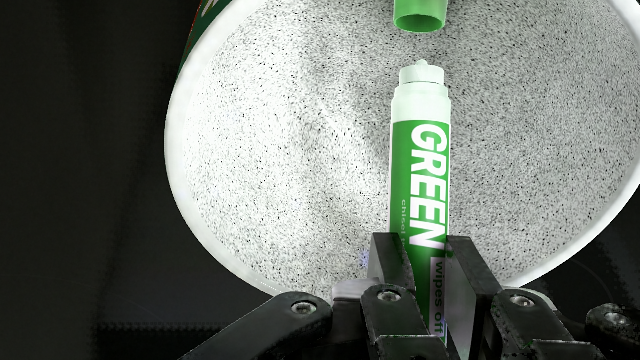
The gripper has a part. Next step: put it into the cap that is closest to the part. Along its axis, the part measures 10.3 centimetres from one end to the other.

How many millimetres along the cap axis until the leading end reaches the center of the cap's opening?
11.6 mm
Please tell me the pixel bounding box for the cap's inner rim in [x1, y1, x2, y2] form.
[395, 14, 442, 32]
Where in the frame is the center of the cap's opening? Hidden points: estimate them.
(418, 23)
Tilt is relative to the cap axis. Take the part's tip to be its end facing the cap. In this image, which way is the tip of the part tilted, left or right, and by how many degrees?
Left, 4 degrees
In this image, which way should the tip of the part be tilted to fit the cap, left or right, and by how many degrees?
Right, 4 degrees
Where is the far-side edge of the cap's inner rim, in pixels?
(418, 32)
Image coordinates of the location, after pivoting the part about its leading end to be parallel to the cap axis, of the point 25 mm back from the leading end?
(414, 139)
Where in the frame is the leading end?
(421, 59)
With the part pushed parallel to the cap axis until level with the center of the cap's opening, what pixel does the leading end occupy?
(424, 23)
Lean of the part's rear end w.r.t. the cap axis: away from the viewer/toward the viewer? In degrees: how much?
0°
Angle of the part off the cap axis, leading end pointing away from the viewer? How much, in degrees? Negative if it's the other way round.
0
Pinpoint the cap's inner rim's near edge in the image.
(419, 14)
